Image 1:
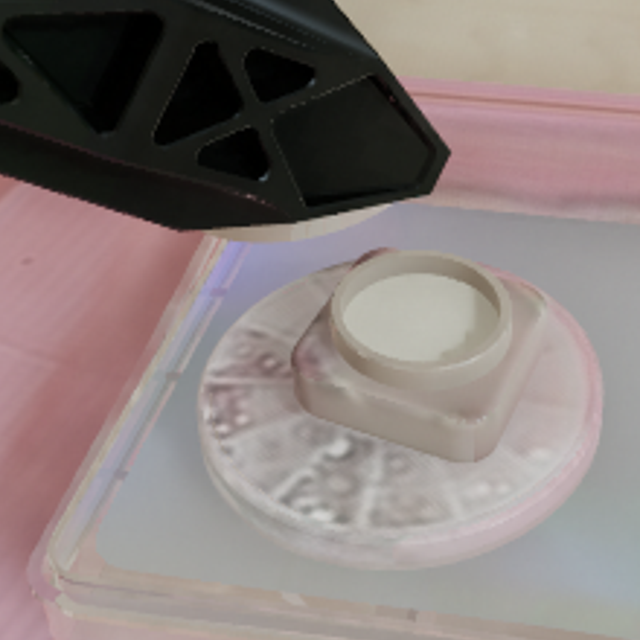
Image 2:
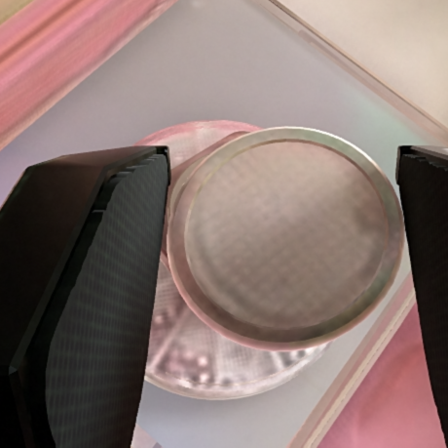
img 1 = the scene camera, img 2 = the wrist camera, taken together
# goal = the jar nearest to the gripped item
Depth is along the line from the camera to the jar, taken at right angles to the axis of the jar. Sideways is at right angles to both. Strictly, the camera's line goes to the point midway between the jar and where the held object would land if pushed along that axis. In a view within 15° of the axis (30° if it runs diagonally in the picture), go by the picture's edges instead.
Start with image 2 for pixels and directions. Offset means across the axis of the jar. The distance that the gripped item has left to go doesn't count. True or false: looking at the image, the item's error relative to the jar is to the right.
True
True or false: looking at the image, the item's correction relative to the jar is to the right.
False
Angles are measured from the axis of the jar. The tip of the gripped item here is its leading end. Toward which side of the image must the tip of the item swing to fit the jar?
Left
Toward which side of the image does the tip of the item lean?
Right
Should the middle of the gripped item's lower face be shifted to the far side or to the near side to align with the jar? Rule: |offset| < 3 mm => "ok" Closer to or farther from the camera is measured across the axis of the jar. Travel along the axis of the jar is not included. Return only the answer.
far side
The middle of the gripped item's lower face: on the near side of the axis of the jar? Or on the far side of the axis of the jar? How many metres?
0.0149 m to the near side
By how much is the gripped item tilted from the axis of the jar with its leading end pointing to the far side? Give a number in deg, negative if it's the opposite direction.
9
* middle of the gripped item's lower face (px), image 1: [300, 174]
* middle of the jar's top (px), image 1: [421, 305]
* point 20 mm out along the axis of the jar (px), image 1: [420, 191]
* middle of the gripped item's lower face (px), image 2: [286, 241]
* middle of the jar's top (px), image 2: [238, 206]
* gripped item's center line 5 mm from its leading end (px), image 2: [287, 232]
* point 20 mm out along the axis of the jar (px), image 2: [256, 160]
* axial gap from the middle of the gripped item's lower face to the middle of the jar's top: 0.0305 m
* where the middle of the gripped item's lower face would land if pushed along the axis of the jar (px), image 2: [251, 297]
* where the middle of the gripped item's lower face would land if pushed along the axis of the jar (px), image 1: [314, 357]
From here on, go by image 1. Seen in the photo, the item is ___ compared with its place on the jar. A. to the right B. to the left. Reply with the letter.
B
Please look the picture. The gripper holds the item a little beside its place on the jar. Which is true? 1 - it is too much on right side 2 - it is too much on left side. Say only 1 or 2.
2
